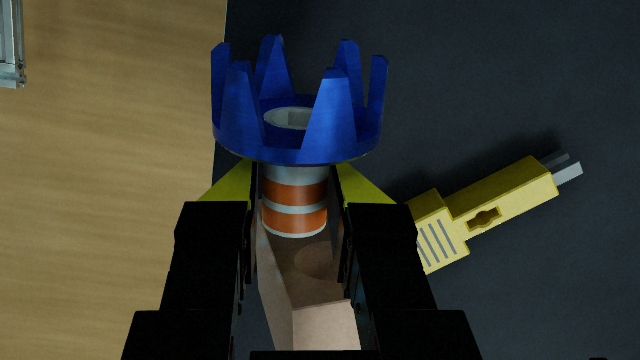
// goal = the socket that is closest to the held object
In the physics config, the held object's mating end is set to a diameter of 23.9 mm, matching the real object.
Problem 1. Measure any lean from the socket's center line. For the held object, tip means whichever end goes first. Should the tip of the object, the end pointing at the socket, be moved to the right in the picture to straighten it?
Yes
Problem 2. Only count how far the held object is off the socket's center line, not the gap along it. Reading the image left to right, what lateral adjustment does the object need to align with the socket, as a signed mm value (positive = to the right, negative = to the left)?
+13.8 mm
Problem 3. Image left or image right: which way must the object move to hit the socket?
Image right
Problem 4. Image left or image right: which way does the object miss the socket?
Image left
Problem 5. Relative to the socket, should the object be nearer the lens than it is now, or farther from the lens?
Nearer
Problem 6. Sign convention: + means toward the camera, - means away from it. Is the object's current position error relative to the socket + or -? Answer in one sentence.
The error is -.
